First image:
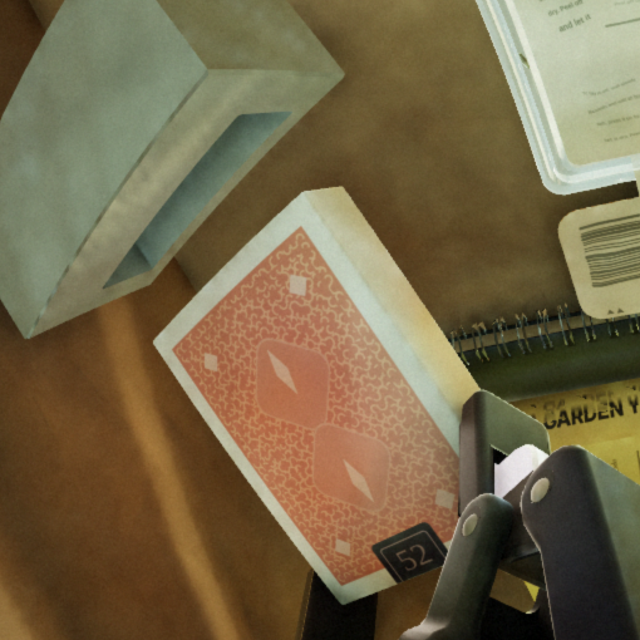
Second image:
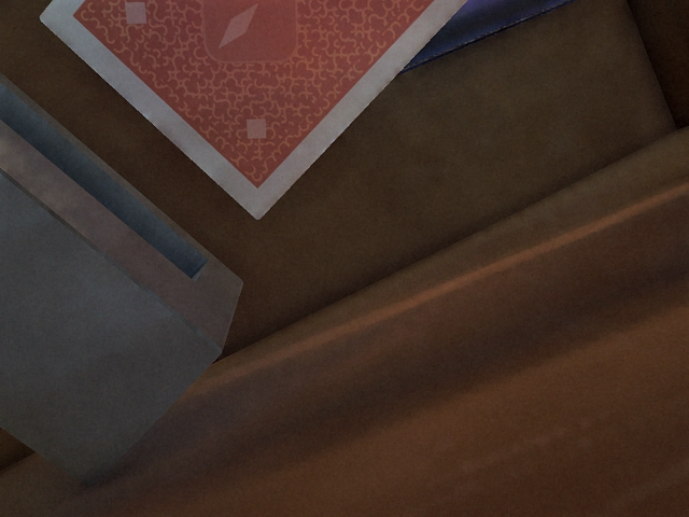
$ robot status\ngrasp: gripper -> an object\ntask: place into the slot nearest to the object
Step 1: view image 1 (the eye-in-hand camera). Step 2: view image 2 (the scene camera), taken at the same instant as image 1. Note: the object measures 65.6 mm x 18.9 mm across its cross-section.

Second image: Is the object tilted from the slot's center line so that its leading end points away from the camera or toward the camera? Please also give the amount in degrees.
away, 2.0°

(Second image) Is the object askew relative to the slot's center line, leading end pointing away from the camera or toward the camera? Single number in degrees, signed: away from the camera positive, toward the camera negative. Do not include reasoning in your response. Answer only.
2.0
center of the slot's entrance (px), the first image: [186, 203]

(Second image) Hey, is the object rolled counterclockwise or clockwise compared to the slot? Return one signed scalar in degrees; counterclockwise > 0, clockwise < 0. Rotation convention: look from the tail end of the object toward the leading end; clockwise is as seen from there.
-3.0

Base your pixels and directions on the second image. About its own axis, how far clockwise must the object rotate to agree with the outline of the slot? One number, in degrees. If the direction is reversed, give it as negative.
-3.0

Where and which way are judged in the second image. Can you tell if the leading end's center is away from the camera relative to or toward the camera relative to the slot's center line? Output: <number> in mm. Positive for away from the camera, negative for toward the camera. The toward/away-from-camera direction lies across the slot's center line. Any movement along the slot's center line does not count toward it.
5.7
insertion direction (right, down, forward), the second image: [-0.69, 0.71, 0.12]
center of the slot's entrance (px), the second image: [92, 177]
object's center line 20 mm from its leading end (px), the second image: [217, 63]
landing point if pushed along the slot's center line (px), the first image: [196, 206]
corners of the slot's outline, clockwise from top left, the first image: [239, 114], [294, 111], [152, 269], [100, 290]
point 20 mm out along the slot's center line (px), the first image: [229, 265]
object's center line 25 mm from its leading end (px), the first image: [291, 344]
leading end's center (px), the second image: [163, 124]
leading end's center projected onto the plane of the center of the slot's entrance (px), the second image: [111, 183]
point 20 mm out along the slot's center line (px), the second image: [147, 115]

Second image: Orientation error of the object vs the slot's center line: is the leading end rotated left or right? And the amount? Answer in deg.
right, 0.1°
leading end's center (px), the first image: [238, 266]

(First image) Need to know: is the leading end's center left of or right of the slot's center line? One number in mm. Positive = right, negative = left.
1.6

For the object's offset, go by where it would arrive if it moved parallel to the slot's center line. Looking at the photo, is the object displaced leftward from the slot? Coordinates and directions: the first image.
No
